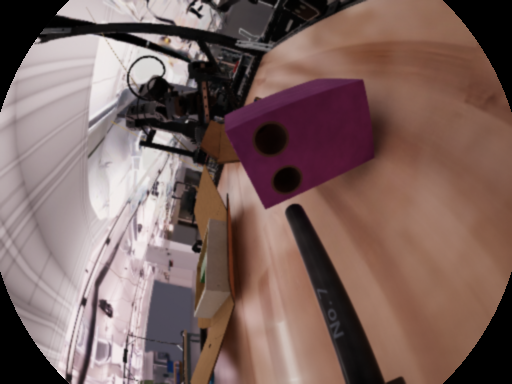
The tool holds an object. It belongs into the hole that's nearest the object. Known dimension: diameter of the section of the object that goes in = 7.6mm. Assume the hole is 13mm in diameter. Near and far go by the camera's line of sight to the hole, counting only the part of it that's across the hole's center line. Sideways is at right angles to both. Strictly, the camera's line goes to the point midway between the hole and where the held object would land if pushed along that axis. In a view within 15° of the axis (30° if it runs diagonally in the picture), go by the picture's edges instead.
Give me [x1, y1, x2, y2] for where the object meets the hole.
[180, 130, 340, 290]
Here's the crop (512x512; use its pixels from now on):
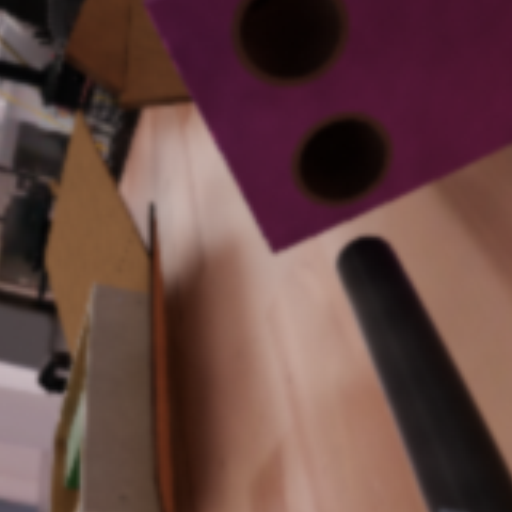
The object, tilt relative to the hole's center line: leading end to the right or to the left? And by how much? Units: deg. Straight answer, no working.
Right, 2°
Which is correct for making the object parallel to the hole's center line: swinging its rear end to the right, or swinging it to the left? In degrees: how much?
Right, 2°
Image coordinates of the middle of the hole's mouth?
[343, 161]
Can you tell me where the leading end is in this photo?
[360, 251]
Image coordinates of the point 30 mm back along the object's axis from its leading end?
[456, 462]
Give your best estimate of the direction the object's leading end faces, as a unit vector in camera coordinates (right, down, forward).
[-0.13, -0.53, 0.84]
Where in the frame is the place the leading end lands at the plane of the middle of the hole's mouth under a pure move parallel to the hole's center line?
[321, 179]
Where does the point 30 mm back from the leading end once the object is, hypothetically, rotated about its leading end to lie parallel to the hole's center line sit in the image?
[465, 459]
